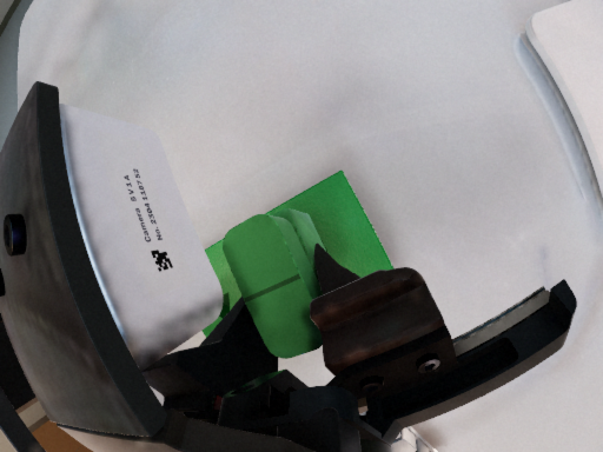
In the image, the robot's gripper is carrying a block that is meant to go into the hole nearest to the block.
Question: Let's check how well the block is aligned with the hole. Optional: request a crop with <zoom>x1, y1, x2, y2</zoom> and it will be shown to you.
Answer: <zoom>220, 170, 460, 410</zoom>
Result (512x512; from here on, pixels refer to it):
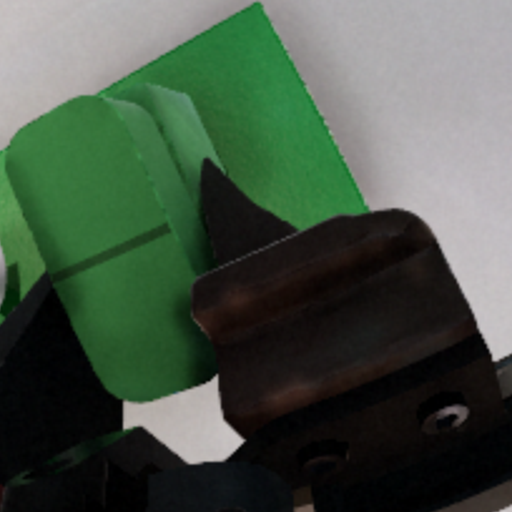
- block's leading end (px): (187, 218)
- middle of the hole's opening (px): (188, 204)
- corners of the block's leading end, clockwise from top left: (96, 142), (188, 93), (283, 296), (185, 336)
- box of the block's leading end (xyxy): [96, 93, 283, 336]
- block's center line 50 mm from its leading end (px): (121, 248)
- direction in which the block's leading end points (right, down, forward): [0.28, 0.04, 0.96]
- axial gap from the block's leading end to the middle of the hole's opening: 18.0 mm
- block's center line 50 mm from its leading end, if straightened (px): (141, 290)
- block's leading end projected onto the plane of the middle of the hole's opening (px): (197, 200)

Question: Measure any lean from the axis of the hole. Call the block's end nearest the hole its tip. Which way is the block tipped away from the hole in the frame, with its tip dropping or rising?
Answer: dropping

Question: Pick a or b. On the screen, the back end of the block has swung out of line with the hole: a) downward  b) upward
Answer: b

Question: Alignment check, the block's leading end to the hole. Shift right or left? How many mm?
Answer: left, 2.9 mm

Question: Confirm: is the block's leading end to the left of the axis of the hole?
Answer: no

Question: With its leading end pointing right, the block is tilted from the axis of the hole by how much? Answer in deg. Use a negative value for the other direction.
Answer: 4.7

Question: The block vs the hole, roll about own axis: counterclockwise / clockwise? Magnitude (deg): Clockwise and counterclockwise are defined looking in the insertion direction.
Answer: clockwise, 1.1 degrees

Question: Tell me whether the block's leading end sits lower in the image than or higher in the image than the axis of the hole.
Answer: higher

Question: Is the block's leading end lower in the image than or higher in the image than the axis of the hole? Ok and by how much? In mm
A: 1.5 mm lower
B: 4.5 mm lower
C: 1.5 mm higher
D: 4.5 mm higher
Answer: C
